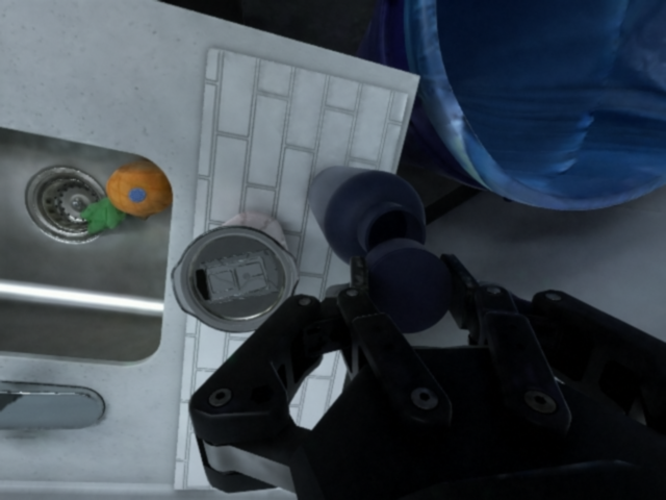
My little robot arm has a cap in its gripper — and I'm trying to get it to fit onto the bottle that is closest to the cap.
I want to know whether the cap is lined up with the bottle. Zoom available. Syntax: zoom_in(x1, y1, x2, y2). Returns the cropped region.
zoom_in(300, 140, 530, 370)
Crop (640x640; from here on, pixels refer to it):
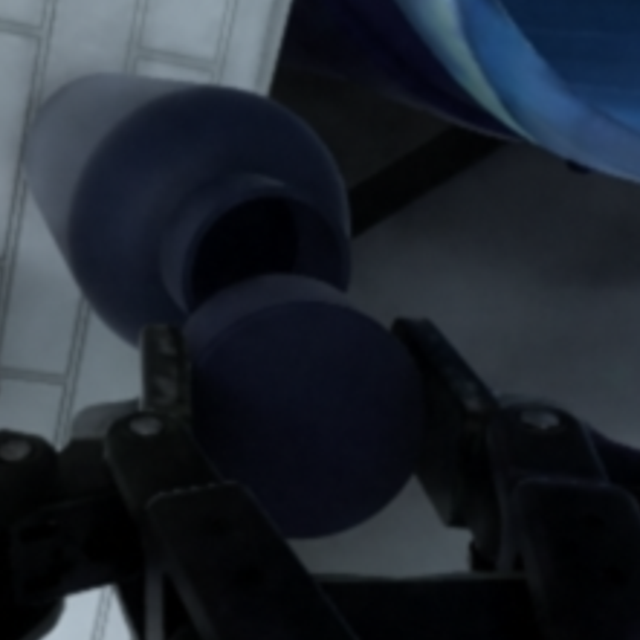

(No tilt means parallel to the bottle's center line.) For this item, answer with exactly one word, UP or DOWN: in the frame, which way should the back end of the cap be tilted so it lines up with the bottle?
DOWN

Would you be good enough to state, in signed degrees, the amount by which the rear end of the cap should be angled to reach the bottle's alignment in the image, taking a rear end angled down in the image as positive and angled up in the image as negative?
+3°

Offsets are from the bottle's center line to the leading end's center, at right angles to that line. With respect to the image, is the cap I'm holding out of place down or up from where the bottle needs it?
down

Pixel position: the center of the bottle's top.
(267, 273)

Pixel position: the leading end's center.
(274, 378)

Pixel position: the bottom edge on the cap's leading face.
(270, 479)

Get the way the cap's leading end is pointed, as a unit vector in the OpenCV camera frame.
[0.03, -0.21, 0.98]

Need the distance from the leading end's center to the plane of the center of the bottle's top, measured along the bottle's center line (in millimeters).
14.5 mm

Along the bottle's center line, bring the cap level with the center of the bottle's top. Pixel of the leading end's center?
(251, 354)
